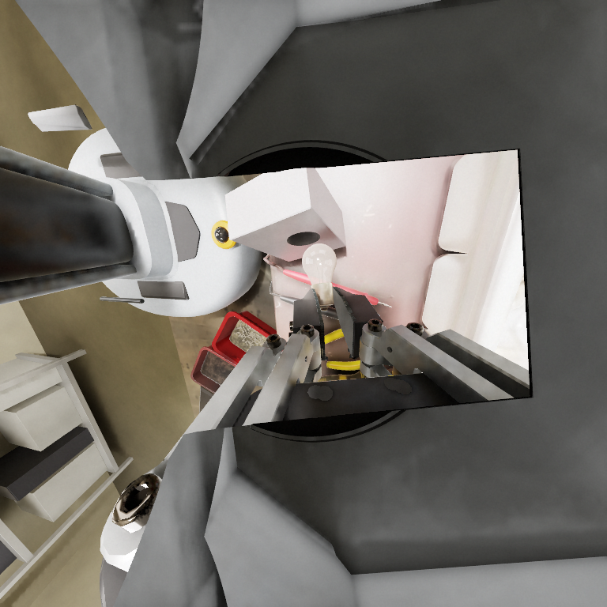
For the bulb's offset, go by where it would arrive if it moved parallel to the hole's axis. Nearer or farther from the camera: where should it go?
farther
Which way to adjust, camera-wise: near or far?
Far.
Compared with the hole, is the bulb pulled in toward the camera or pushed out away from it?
Pulled in
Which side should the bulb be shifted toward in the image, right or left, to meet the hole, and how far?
Left, 9.8 mm
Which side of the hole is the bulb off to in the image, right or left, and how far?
Right, 9.8 mm
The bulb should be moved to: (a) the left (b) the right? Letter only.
a
